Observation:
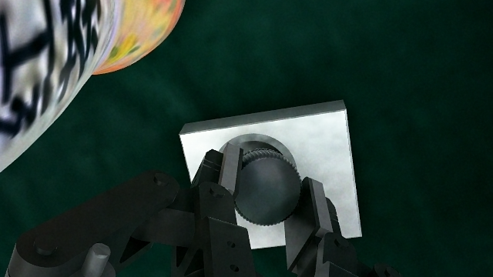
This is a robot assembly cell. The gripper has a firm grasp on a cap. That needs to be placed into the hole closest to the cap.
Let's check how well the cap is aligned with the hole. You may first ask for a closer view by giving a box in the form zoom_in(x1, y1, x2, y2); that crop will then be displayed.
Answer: zoom_in(170, 70, 330, 230)
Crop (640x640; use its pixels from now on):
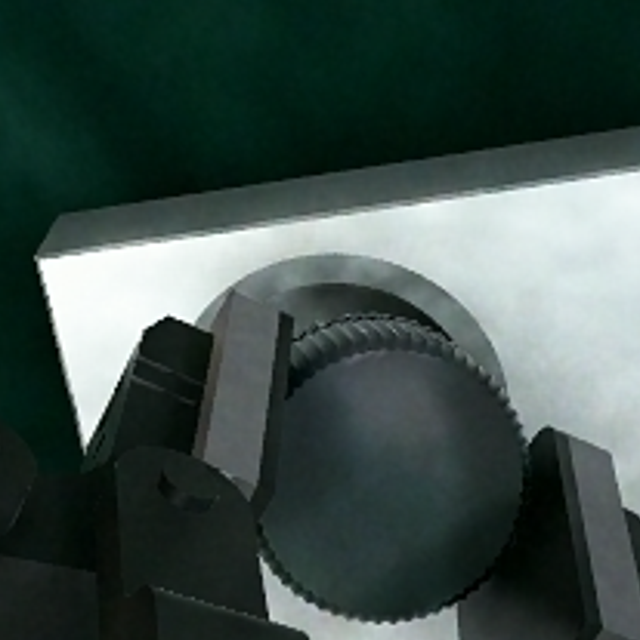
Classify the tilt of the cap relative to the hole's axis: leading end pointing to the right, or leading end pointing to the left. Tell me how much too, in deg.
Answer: 10° left
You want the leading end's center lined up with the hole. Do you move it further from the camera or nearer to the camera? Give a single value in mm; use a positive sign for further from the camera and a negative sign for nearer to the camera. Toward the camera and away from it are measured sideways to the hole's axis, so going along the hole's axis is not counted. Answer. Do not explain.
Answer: +0.4
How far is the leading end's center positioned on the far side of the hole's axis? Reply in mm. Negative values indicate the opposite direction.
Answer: -0.4
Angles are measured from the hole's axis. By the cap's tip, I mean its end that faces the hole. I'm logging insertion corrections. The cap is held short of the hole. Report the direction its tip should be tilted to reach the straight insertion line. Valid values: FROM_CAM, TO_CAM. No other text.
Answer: TO_CAM
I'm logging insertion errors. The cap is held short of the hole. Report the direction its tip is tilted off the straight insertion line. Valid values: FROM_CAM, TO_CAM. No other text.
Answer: FROM_CAM
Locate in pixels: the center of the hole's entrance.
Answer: x=338, y=412
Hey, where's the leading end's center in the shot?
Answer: x=363, y=451
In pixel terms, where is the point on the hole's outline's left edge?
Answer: x=200, y=392
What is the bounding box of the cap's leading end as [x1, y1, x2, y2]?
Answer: [222, 311, 502, 589]
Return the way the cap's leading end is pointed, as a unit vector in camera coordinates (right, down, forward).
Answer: [-0.12, -0.10, 0.99]
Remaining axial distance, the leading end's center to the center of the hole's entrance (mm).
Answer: 9.7 mm
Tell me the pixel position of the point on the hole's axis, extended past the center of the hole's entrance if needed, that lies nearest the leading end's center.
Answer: x=331, y=450
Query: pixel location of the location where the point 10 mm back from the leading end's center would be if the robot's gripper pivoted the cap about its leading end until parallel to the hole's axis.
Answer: x=358, y=495
